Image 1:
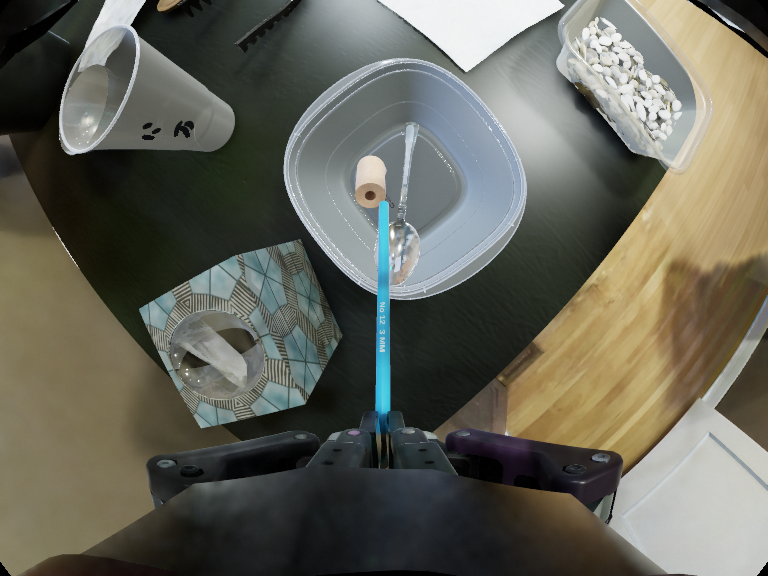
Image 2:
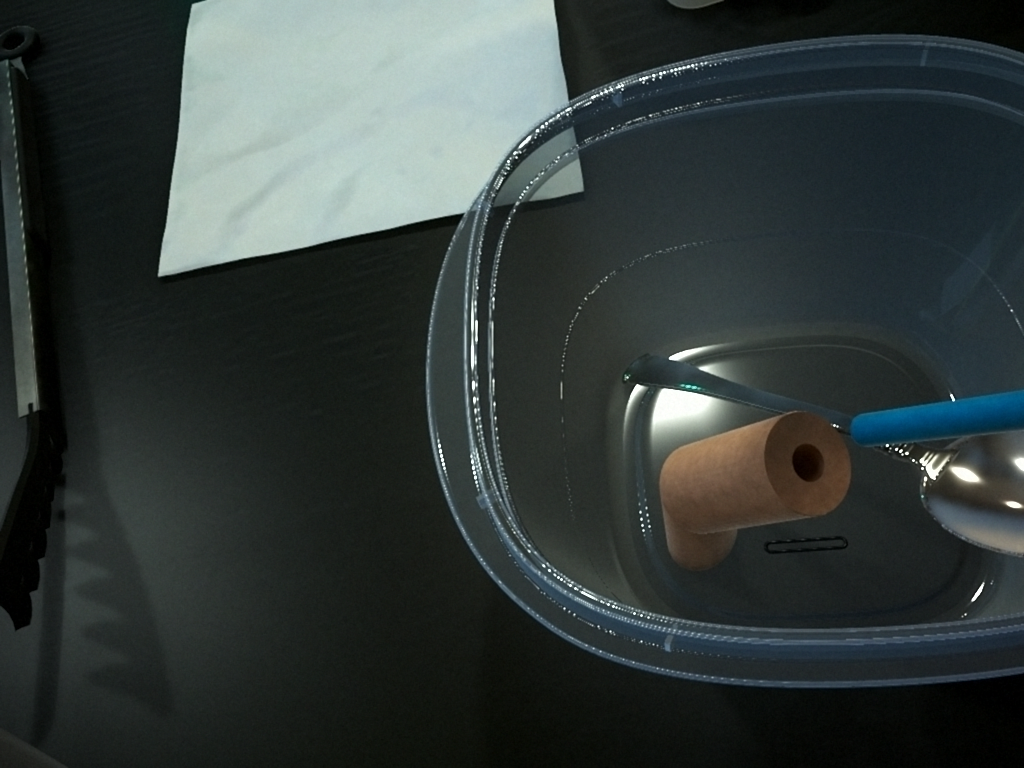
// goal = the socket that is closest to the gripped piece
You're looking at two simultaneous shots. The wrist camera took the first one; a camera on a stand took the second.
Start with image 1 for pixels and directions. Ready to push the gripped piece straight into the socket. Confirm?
No. Swing the gripped piece's back end 5.5 degrees toward the camera, pivoting on its leading end. Move the gripped piece 10 mm left and 2 mm toward the camera. Then push it straight in.
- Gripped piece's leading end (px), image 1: (383, 203)
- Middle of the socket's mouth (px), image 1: (370, 195)
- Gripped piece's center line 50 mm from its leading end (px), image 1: (383, 254)
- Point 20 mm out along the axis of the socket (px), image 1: (370, 211)
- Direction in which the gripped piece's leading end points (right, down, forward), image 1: [0.00, -0.82, 0.57]
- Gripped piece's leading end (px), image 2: (860, 431)
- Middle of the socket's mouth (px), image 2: (808, 462)
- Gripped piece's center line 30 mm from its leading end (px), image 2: (975, 416)
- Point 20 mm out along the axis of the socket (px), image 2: (871, 447)
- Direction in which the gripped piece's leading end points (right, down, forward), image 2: [-0.41, 0.13, 0.90]
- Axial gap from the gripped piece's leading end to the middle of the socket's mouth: 8 mm
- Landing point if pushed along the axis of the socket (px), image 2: (836, 437)
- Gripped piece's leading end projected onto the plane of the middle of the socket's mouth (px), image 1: (383, 197)
